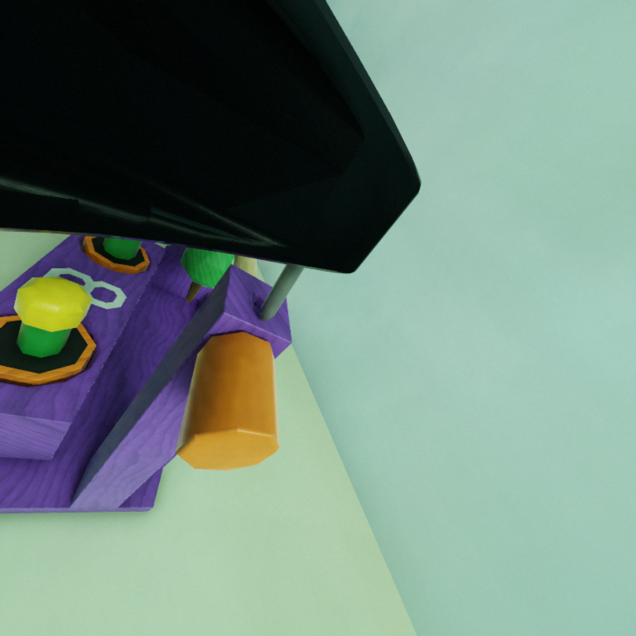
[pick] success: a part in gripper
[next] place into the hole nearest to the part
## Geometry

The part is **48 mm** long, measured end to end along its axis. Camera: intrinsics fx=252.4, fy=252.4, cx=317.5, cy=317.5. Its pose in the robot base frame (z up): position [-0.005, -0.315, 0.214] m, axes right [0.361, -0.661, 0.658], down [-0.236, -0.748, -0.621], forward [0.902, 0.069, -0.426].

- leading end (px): (262, 319)
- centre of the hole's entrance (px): (261, 301)
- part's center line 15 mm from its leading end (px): (287, 279)
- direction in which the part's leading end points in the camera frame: [-0.53, 0.68, 0.50]

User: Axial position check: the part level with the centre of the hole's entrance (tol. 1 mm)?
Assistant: yes
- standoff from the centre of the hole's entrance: 0.6 mm
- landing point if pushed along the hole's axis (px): (261, 320)

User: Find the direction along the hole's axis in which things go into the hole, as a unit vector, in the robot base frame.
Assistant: [0.00, 0.00, -1.00]

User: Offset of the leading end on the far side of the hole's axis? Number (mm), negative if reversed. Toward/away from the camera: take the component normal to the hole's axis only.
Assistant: -7.6

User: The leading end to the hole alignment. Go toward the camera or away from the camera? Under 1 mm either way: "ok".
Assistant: away

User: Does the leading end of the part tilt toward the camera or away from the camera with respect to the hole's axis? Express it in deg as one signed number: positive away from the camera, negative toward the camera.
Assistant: +4

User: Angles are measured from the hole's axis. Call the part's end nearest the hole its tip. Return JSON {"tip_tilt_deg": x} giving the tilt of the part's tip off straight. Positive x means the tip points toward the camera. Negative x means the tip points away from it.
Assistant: {"tip_tilt_deg": -4}

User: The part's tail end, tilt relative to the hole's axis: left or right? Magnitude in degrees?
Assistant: left, 9°

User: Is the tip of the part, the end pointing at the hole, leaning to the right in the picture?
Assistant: Yes

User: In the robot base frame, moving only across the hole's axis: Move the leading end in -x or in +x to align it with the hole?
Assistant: +x

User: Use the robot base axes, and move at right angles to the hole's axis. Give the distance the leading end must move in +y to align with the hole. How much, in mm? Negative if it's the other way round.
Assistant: +5.7

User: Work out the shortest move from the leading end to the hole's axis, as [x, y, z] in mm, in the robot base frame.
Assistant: [6.2, 5.7, 0.0]

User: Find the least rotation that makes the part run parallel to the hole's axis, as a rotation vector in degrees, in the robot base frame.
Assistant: [7, 6, 0]
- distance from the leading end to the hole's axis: 8.5 mm
